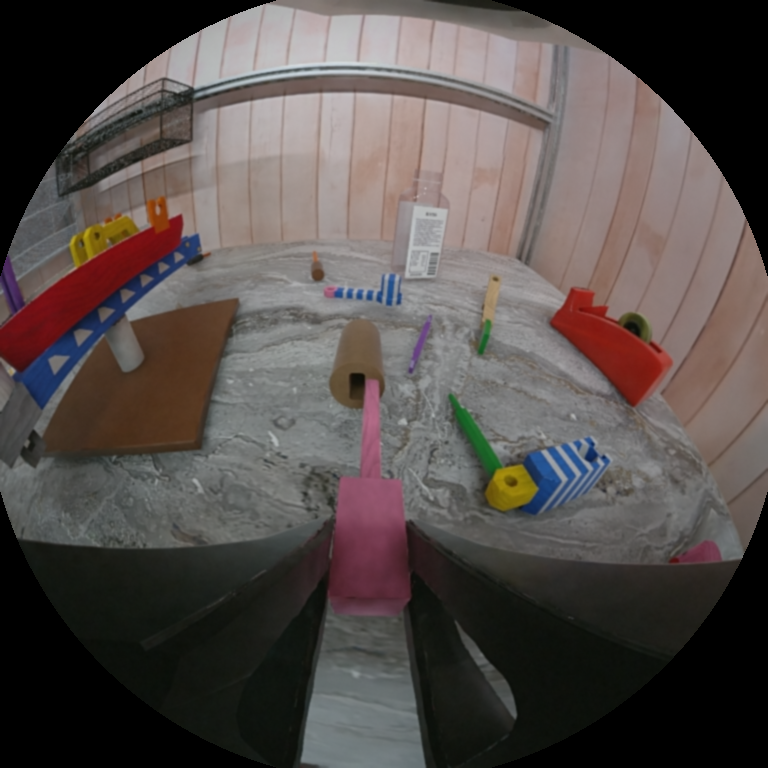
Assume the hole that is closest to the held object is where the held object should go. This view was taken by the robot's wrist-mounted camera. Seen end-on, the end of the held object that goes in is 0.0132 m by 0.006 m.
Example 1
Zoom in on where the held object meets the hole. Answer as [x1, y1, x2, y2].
[320, 350, 430, 460]
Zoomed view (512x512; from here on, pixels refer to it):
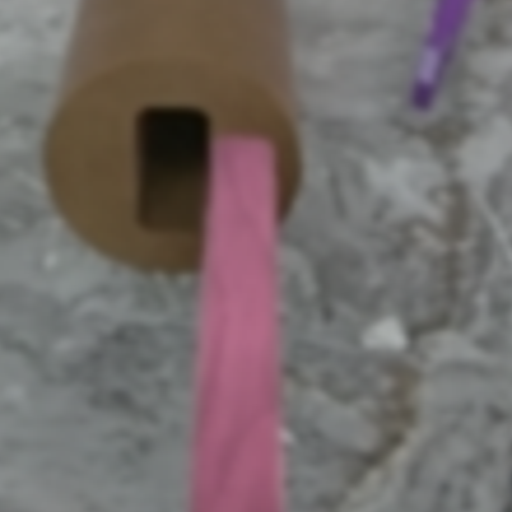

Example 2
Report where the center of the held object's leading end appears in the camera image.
[240, 177]

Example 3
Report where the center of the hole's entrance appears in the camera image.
[172, 171]

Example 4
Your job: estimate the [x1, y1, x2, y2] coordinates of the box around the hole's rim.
[134, 106, 210, 232]

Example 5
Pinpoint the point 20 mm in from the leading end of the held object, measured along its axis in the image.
[236, 300]

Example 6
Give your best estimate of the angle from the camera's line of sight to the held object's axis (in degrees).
31

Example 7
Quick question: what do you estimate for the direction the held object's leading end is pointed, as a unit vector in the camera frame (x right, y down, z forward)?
[-0.02, -0.51, 0.86]

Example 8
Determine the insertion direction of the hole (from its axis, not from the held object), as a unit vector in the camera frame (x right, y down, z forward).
[-0.05, -0.52, 0.85]

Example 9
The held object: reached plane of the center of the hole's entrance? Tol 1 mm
Yes

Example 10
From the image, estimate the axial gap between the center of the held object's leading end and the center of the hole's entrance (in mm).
0.3

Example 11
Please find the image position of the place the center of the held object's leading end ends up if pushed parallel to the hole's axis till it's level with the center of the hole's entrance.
[240, 175]

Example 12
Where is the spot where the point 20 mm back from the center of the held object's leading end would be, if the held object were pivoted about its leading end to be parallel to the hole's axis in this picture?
[243, 303]

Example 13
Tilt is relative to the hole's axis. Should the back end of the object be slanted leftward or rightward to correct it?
It should be slanted rightward.

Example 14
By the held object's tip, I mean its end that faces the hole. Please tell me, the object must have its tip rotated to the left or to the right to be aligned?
To the left.

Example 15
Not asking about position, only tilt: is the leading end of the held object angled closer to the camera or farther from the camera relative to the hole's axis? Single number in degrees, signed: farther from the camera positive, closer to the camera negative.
1

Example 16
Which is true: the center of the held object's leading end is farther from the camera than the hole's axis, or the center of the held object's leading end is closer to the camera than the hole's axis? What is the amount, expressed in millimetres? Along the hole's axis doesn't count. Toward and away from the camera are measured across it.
0.2 mm farther
